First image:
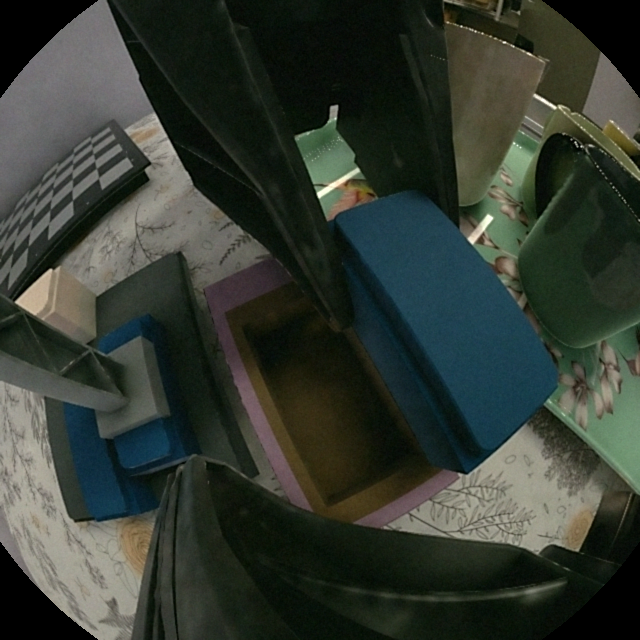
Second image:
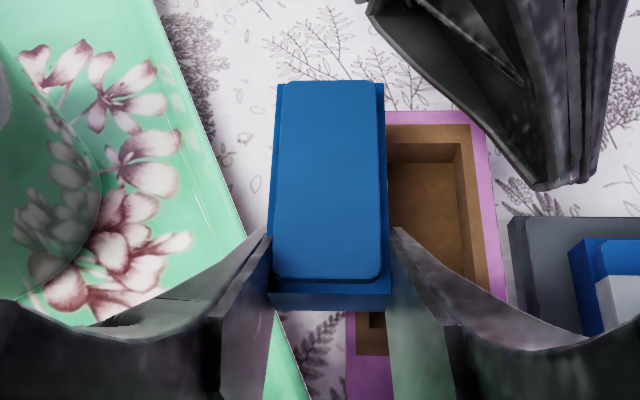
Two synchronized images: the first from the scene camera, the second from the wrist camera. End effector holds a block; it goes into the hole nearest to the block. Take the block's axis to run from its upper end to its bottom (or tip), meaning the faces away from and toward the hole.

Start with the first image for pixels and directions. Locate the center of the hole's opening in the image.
(327, 391)
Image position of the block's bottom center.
(420, 334)
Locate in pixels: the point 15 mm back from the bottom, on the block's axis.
(440, 311)
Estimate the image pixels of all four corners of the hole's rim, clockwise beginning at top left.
(241, 326), (327, 286), (424, 454), (327, 508)
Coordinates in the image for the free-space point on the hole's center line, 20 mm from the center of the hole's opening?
(328, 378)
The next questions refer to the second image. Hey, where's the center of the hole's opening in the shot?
(418, 228)
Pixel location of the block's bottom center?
(330, 207)
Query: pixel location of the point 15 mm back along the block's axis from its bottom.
(328, 184)
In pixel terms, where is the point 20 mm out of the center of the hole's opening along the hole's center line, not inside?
(427, 202)
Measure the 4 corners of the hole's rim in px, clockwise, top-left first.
(365, 143), (460, 143), (481, 329), (369, 328)
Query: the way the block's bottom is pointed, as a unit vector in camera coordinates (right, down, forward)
[0.04, 0.42, 0.90]
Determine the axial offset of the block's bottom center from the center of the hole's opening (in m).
0.0157
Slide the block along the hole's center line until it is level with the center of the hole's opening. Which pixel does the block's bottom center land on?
(331, 226)
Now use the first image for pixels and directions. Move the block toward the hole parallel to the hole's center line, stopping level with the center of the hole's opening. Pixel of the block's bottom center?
(405, 351)
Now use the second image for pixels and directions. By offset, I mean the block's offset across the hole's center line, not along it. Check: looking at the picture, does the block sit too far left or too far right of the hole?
Too far left
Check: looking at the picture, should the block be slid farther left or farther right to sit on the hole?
Farther right
